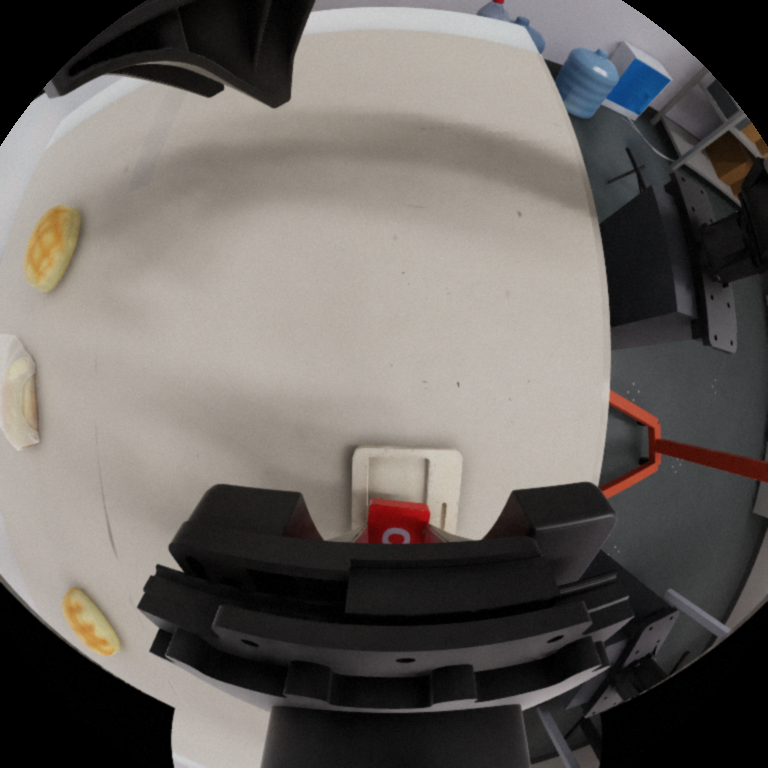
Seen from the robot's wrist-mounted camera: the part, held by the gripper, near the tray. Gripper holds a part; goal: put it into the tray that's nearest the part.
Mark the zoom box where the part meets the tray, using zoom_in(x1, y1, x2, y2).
zoom_in(300, 390, 510, 600)
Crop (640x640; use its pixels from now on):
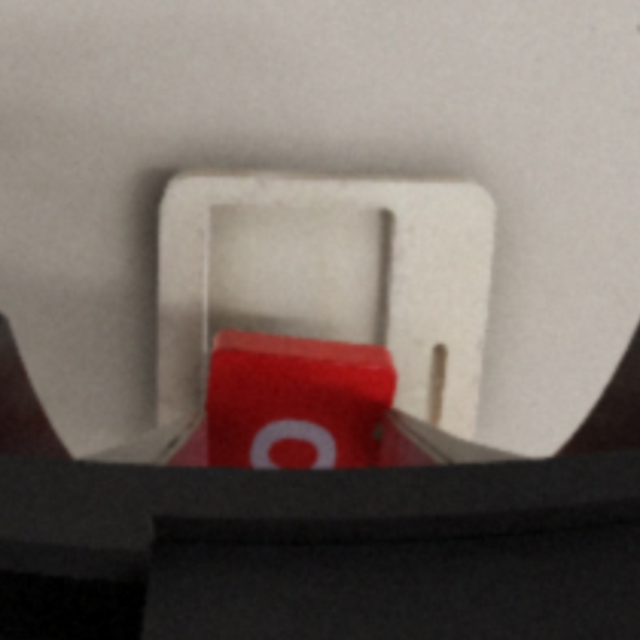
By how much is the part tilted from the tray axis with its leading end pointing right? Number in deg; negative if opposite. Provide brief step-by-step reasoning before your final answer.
Leading end at (293, 416)
10 mm back along its center line: (294, 442)
If it were straight, that would be at (294, 442)
The difference has a component of 0.4 px left
At about 5.92 px/mm, that's 0.4 / 5.92 = 0.1 mm
Its rear end leans asin(0.1 / 10) = 1° that way, so its leading end points right
Final answer: 1
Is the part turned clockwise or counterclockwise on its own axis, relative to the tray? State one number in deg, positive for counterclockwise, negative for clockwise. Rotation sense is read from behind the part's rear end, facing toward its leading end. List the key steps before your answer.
Across its leading end, its midline runs from (205, 406) to (380, 424)
Matched to the tray, that would run from (205, 413) to (381, 418)
So it's rolled about 5° clockwise
Final answer: -5
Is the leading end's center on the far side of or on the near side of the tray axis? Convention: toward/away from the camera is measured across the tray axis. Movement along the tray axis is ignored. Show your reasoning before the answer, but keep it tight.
Leading end at (293, 416), tray at (293, 380)
Gap along the axis ≈ 10.2 mm
Pushed straight in, it lands at (292, 393)
Its miss has a component of 12.5 px to the far side
Scale that way ≈ 4.67 px/mm
Offset = 12.5 / 4.67 = 2.7 mm
Final answer: far side
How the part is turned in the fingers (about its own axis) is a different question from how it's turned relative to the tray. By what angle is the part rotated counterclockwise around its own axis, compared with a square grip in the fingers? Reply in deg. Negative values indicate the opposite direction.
-7
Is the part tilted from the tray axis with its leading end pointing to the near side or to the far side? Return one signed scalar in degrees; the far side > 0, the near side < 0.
0
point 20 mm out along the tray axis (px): (296, 428)
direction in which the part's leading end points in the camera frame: [0.03, -0.01, 1.00]
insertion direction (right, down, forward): [0.02, -0.01, 1.00]
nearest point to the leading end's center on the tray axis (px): (295, 403)
